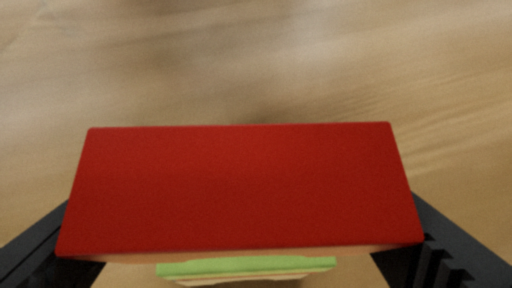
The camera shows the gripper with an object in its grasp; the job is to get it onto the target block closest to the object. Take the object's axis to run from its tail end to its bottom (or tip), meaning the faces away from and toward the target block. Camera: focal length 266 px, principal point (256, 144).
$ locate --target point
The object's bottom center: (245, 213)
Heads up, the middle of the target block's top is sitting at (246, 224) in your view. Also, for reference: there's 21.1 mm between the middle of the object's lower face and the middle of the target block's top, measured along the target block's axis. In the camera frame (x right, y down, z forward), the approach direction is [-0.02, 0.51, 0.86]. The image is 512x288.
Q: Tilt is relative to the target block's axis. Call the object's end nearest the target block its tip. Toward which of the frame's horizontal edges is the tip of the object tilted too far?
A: Toward the top edge
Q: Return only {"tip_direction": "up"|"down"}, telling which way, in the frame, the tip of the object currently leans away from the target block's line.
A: {"tip_direction": "up"}
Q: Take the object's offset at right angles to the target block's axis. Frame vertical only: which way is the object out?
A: Toward the bottom
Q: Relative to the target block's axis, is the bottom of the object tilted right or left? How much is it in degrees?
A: 0.1° right
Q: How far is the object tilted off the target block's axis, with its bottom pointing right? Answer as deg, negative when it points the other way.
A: 0.1
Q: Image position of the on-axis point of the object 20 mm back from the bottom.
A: (244, 194)
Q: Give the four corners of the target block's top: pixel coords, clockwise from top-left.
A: (164, 187), (322, 181), (339, 267), (152, 277)
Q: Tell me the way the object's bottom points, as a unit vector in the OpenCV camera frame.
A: [-0.02, 0.44, 0.90]
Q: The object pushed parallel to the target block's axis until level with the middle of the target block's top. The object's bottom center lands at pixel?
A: (245, 231)
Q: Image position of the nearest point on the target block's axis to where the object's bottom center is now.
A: (245, 206)
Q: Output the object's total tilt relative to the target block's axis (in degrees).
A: 4.8
